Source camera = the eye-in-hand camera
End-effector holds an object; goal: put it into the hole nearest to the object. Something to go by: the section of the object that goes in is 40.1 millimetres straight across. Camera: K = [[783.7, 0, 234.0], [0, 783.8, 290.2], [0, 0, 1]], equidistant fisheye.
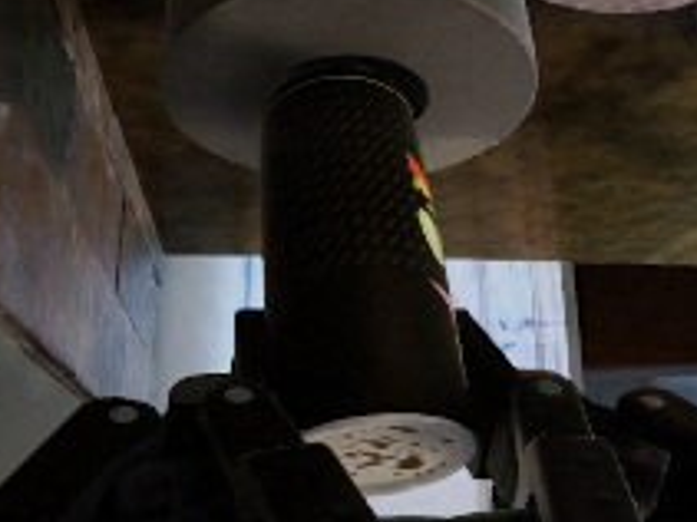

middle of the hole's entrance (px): x=349, y=100
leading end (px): x=335, y=123
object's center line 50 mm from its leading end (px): x=357, y=284
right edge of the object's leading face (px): x=412, y=117
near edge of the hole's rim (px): x=348, y=53
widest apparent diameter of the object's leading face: 154 px
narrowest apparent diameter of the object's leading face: 111 px
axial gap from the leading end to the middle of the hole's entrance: 6.6 mm
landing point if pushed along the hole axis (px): x=334, y=101
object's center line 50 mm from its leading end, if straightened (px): x=337, y=311

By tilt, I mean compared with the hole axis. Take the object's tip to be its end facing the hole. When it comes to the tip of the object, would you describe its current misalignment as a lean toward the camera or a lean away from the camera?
Away

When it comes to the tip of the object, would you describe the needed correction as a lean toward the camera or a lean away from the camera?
Toward

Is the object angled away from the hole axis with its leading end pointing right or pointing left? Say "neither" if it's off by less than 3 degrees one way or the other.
left

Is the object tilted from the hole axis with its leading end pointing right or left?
left

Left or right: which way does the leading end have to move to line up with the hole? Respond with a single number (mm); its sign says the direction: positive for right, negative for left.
3.7
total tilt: 17 degrees
